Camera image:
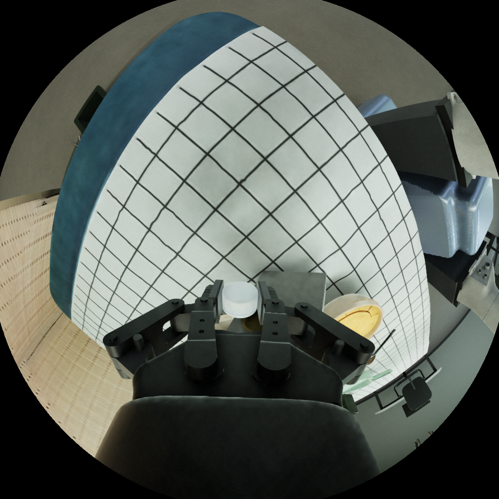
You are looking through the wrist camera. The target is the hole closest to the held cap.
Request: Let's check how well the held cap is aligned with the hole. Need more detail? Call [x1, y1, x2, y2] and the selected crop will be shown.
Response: [180, 260, 300, 380]
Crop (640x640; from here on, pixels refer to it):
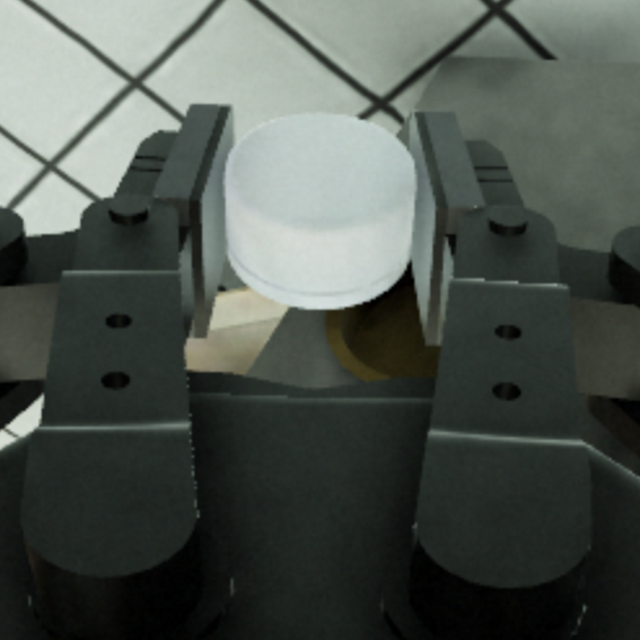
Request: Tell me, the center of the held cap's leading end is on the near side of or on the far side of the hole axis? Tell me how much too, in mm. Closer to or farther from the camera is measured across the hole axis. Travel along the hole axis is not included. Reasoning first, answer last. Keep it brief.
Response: Leading end at (318, 243), hole at (433, 304)
Gap along the axis ≈ 15.0 mm
Pushed straight in, it lands at (339, 303)
Its miss has a component of 27.8 px to the far side
Scale that way ≈ 4.07 px/mm
Offset = 27.8 / 4.07 = 6.8 mm
Final answer: 6.8 mm to the far side
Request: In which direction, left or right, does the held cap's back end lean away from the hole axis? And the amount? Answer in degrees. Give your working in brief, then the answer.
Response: Leading end at (318, 243)
10 mm back along its center line: (319, 197)
If it were straight, that would be at (303, 198)
The difference has a component of 15.7 px right
At about 6.24 px/mm, that's 15.7 / 6.24 = 2.5 mm
Its back end leans asin(2.5 / 10) = 14° that way, so its leading end points left
Final answer: 14° right
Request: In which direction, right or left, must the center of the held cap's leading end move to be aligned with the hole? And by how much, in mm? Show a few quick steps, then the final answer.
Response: Leading end at (318, 243), hole at (433, 304)
Gap along the axis ≈ 15.0 mm
Pushed straight in, it lands at (339, 303)
Its miss has a component of 89.8 px left
Scale that way ≈ 5.8 px/mm
Offset = 89.8 / 5.8 = 15.5 mm
Final answer: 15.5 mm right
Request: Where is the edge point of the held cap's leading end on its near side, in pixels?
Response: (333, 309)
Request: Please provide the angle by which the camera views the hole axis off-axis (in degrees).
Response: 44
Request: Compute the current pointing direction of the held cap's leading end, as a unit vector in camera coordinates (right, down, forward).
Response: [-0.05, 0.91, 0.42]
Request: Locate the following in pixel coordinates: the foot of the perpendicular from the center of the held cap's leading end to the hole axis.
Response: (417, 243)
